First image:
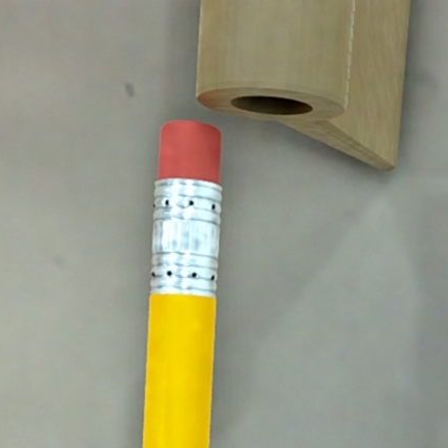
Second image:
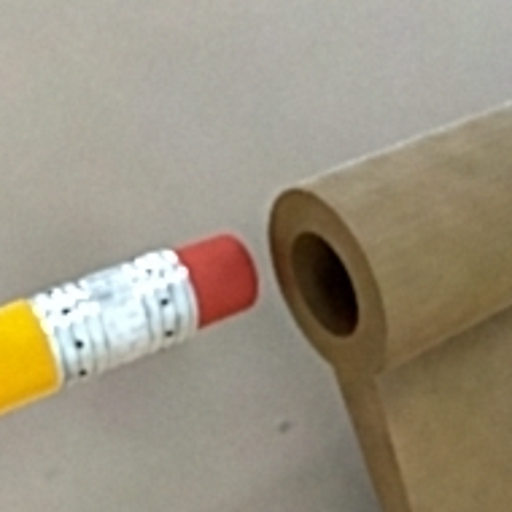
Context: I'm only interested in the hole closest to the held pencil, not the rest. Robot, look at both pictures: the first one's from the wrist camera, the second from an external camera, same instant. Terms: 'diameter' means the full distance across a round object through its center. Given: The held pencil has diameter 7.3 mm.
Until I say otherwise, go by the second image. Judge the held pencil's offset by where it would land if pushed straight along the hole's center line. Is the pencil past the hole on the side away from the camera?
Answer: Yes
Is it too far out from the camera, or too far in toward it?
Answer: Too far out from the camera, 8.0 mm.
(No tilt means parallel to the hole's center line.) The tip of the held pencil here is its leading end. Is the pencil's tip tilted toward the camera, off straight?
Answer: No.
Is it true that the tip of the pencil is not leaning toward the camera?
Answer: Yes
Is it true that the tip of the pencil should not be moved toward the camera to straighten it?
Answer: No
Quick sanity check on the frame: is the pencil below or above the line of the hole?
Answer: Above
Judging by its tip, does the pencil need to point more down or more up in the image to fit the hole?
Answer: up
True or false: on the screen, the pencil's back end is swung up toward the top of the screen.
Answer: True
